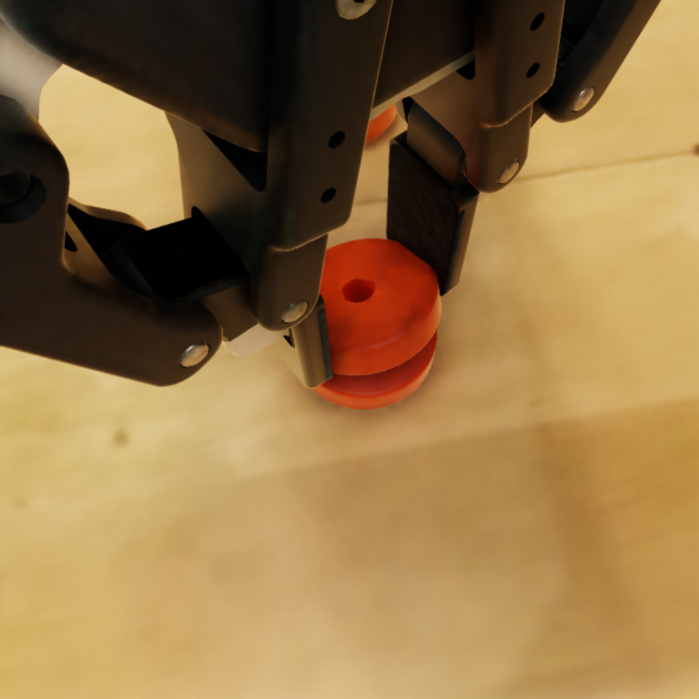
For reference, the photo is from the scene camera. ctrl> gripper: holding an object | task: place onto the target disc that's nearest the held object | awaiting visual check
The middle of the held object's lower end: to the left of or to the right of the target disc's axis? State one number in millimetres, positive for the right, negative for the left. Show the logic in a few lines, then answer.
Bottom at [365, 316], target disc at [364, 328]
Gap along the axis ≈ 6.4 mm
Pushed straight on, it lands at [365, 328]
Its miss has a component of 1.1 px to the right
Scale that way ≈ 3.96 px/mm
Offset = 1.1 / 3.96 = 0.3 mm
So: +0.3

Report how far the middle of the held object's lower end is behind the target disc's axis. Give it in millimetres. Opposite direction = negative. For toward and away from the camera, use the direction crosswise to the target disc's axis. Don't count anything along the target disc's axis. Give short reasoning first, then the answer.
Bottom at [365, 316], target disc at [364, 328]
Gap along the axis ≈ 6.4 mm
Pushed straight on, it lands at [365, 328]
Its miss has a component of 0.3 px away from the viewer
Scale that way ≈ 3.5 px/mm
Offset = 0.3 / 3.5 = 0.1 mm
So: +0.1

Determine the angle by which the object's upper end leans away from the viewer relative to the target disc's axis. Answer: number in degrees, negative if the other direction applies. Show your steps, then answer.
Bottom at [365, 316]
10 mm back along its center line: [357, 287]
If it were straight, that would be at [366, 295]
The difference has a component of 8.3 px away from the viewer
At about 3.71 px/mm, that's 8.3 / 3.71 = 2.2 mm
Its upper end leans asin(2.2 / 10) = 13° that way, so its bottom points toward the viewer
So: +13

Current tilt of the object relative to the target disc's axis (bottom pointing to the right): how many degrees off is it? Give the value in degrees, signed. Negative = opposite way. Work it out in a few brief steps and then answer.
Bottom at [365, 316]
10 mm back along its center line: [357, 287]
If it were straight, that would be at [366, 295]
The difference has a component of 8.5 px to the left
At about 4.31 px/mm, that's 8.5 / 4.31 = 2.0 mm
Its upper end leans asin(2.0 / 10) = 12° that way, so its bottom points to the right
So: +12
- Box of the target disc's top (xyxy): [290, 266, 438, 396]
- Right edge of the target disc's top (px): [438, 330]
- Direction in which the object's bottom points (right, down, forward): [0.20, 0.63, 0.75]
